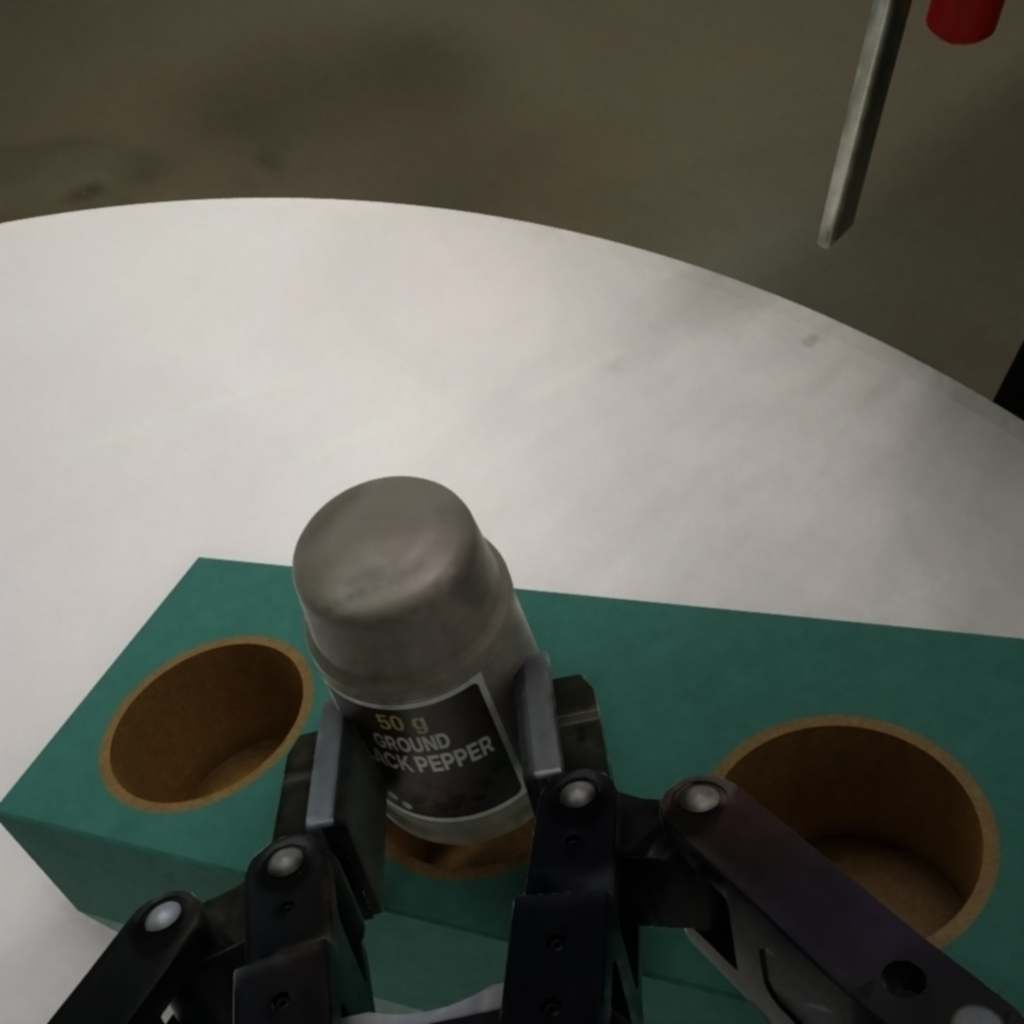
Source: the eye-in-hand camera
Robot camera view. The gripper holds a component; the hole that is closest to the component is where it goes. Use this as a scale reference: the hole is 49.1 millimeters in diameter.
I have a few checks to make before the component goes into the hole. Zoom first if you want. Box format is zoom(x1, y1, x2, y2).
zoom(230, 440, 800, 1010)
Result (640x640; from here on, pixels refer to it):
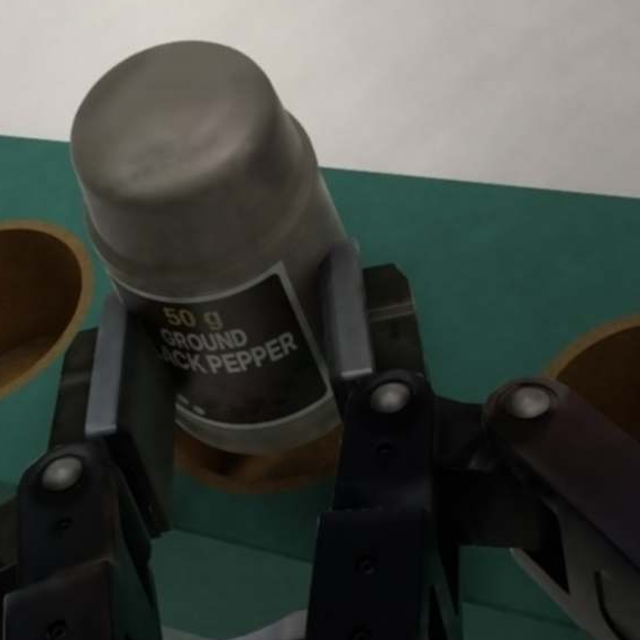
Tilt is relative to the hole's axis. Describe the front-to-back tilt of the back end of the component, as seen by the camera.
Leaning toward the camera
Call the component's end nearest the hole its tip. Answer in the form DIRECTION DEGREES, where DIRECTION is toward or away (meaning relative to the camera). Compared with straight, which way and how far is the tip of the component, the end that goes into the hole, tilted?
away 9
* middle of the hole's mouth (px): [281, 366]
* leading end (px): [269, 344]
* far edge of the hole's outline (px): [246, 281]
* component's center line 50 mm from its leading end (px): [202, 185]
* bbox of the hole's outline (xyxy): [158, 269, 408, 480]
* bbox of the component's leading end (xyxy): [155, 245, 386, 456]
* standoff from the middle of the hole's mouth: 7 mm
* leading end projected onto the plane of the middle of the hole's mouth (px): [278, 367]
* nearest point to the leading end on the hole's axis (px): [272, 343]
